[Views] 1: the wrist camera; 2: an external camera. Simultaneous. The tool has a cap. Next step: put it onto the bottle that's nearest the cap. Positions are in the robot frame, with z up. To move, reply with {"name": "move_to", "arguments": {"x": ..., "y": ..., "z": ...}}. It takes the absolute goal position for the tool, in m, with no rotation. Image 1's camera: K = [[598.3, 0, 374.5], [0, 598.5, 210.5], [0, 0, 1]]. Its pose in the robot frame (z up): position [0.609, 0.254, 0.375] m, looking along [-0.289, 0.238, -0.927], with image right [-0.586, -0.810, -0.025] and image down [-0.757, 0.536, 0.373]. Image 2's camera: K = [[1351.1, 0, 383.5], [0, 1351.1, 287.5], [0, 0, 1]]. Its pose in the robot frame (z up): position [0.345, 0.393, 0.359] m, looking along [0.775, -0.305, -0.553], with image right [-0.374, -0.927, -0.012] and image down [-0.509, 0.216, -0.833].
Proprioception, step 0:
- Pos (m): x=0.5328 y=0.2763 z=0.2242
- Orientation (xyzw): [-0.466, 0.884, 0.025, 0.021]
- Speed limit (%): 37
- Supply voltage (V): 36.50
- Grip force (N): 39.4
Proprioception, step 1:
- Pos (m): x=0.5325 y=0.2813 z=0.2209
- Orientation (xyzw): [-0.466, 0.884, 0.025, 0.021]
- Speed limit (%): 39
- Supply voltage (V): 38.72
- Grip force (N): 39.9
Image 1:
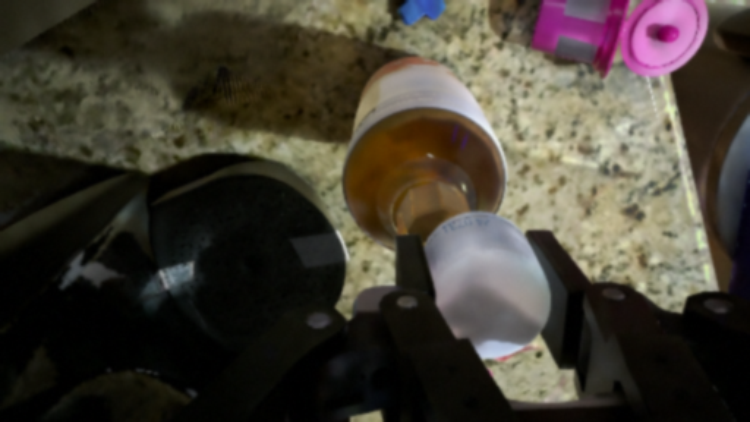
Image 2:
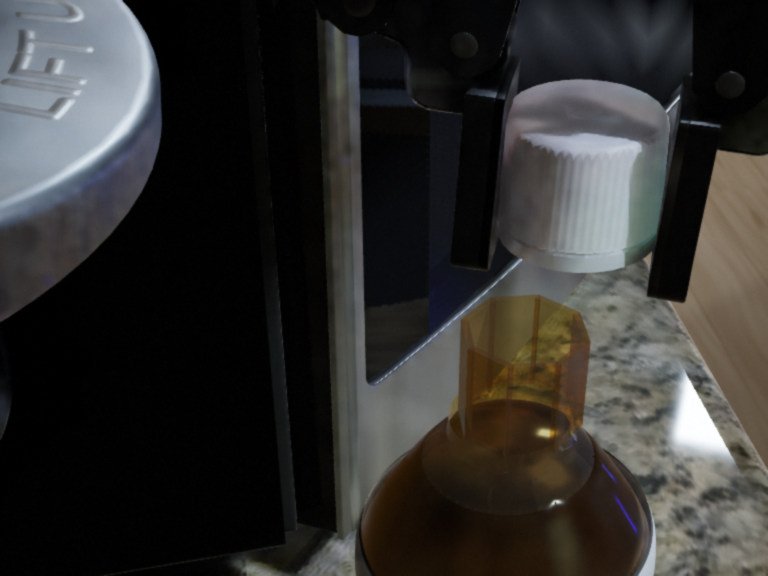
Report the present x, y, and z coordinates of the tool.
x=0.5325 y=0.2813 z=0.2209

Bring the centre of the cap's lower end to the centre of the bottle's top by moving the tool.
{"name": "move_to", "arguments": {"x": 0.5341, "y": 0.2905, "z": 0.1995}}

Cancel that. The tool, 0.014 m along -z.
{"name": "move_to", "arguments": {"x": 0.5325, "y": 0.2813, "z": 0.2069}}
